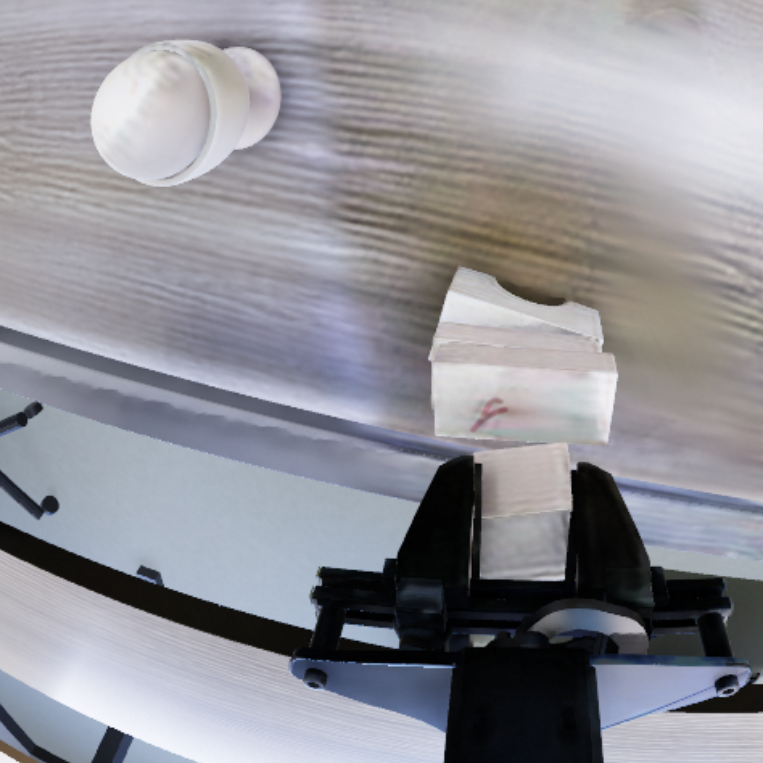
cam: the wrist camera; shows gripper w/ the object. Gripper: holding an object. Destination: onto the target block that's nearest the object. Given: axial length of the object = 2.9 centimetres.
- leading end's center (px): (525, 481)
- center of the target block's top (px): (522, 406)
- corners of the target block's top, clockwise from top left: (431, 362), (618, 373), (607, 447), (434, 437)
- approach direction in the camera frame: [0.02, -0.49, 0.87]
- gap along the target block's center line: 23 mm
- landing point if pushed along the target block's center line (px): (528, 439)
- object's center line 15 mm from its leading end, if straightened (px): (524, 514)
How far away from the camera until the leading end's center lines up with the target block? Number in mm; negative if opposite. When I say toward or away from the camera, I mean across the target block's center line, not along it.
-13
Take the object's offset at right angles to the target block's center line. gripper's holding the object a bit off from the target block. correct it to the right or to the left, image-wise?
to the left
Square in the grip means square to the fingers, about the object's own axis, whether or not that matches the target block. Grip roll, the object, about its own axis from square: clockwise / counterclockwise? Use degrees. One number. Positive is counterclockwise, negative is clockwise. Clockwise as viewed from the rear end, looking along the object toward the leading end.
11
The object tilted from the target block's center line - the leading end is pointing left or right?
left
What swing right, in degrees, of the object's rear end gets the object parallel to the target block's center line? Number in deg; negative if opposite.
-2
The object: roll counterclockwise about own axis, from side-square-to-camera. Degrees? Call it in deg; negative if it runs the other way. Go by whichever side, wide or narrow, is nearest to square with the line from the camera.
9
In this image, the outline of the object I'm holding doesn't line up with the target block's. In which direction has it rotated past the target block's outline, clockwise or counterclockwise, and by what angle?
Counterclockwise, 11°.
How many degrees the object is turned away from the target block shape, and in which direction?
11° counterclockwise
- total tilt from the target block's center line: 2 degrees
